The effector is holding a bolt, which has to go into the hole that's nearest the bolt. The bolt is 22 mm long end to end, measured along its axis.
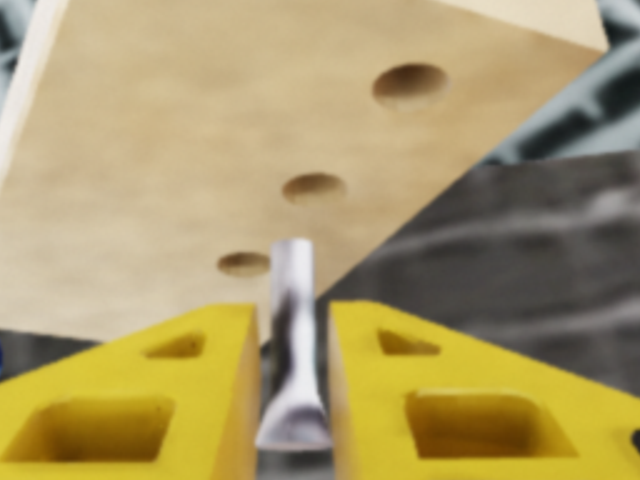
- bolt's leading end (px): x=291, y=245
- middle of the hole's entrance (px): x=315, y=190
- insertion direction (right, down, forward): [-0.03, -0.82, 0.57]
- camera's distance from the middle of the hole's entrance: 10.1 cm
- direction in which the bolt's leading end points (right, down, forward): [-0.01, -0.89, 0.45]
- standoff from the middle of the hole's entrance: 4 mm
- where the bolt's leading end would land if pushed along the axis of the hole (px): x=291, y=212
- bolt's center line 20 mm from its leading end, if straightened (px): x=296, y=421
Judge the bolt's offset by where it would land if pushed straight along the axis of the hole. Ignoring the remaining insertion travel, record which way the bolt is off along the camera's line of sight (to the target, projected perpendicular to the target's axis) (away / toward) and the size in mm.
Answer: Away, 5 mm
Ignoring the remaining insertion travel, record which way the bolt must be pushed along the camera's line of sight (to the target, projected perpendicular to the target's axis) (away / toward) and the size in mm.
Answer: Toward, 5 mm
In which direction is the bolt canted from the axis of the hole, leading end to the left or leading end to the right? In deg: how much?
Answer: right, 1°
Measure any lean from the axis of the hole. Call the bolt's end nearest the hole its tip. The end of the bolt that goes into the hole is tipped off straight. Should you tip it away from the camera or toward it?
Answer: away
